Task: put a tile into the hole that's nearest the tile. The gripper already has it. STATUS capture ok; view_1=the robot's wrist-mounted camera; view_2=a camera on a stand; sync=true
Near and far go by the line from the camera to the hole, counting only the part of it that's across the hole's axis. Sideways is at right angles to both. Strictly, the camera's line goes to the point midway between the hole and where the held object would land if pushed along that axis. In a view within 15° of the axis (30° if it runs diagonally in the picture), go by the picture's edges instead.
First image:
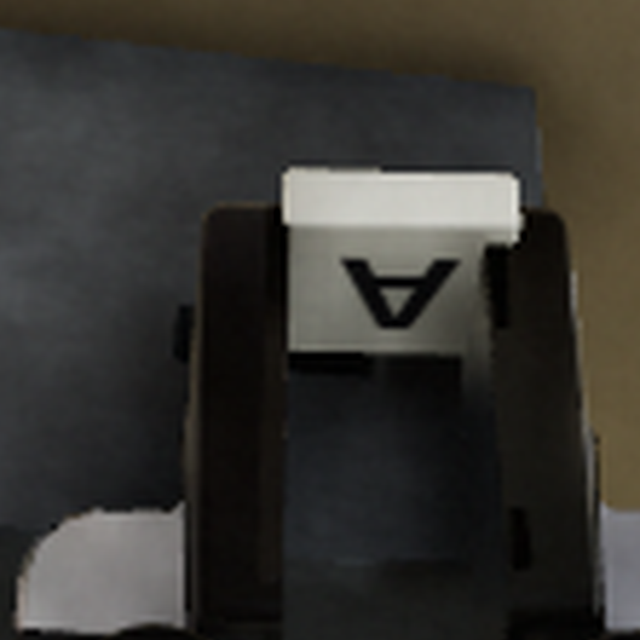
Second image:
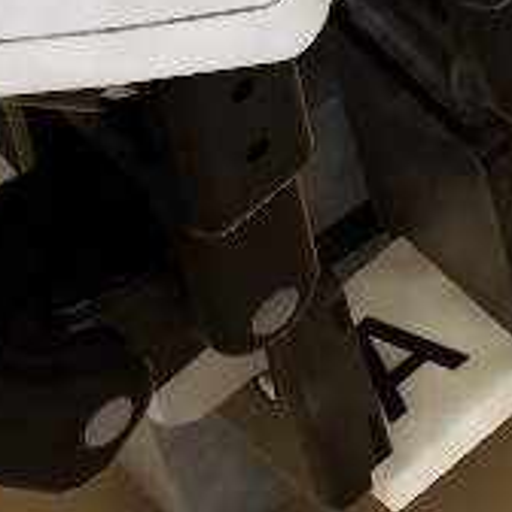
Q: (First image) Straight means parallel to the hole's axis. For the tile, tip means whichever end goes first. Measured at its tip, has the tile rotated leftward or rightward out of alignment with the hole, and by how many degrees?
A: Rightward, 6°

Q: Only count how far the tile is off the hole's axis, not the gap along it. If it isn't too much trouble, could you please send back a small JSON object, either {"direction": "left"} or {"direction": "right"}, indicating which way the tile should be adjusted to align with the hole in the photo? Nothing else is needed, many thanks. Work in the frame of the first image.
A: {"direction": "left"}

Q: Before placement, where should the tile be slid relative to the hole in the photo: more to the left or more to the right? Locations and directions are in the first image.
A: It should be slid more to the left.
